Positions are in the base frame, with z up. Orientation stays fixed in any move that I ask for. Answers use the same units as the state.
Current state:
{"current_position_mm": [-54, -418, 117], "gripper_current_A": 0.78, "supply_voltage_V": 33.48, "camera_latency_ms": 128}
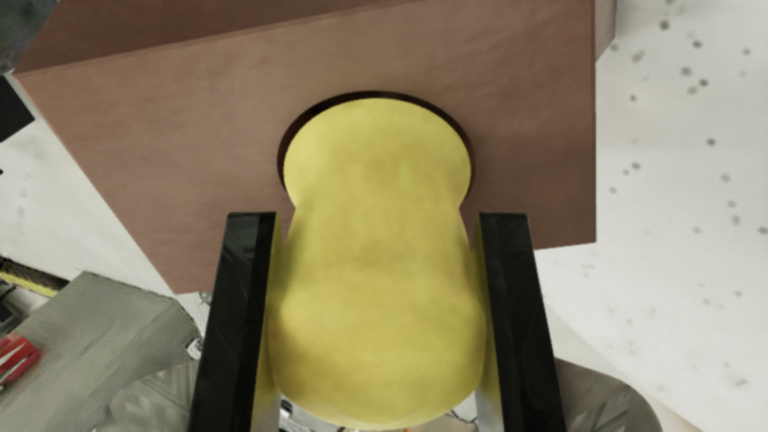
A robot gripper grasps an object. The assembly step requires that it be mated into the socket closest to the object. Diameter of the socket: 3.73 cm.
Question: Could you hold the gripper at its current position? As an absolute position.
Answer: [-54, -418, 117]
